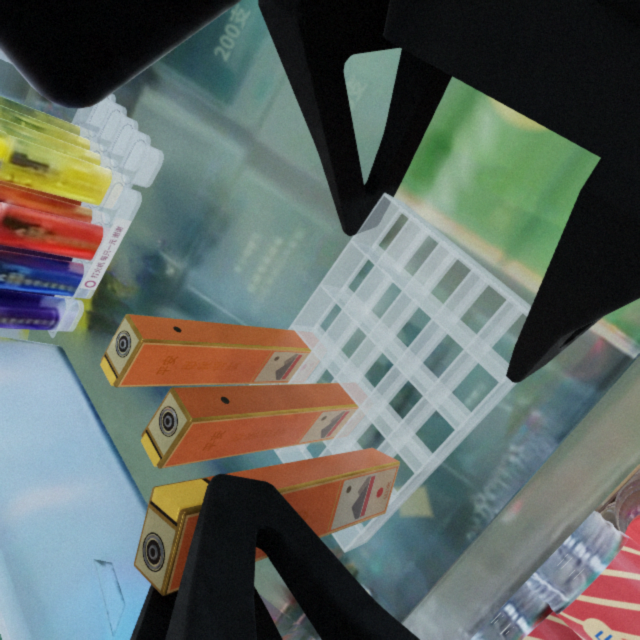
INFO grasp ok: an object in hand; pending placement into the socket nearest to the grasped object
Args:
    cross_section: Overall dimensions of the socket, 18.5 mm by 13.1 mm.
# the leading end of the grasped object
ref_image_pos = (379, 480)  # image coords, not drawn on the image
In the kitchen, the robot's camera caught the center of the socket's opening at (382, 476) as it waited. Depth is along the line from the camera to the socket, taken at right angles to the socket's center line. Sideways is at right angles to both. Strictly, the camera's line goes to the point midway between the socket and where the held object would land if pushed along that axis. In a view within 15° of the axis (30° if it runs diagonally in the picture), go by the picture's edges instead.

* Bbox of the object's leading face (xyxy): [357, 446, 401, 514]
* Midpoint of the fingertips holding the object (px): (218, 510)
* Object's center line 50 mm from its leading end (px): (268, 510)
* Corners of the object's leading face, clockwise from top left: (372, 446), (401, 461), (386, 514), (357, 497)
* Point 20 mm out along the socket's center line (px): (347, 487)
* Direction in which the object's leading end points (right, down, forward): [0.62, 0.09, 0.78]
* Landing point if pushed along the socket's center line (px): (382, 478)
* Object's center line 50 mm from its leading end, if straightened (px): (271, 513)
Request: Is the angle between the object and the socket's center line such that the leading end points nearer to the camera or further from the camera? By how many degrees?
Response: Nearer, 1°
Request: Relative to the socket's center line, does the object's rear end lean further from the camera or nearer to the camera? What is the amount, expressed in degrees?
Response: Further, 1°
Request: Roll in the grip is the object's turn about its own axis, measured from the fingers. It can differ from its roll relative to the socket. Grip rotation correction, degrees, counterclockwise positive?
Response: -24°
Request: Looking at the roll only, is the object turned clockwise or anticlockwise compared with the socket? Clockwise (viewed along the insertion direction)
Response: Anticlockwise
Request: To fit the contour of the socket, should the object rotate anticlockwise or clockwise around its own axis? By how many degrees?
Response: Clockwise, 25°
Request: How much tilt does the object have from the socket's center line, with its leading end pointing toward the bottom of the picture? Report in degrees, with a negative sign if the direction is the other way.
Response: 1
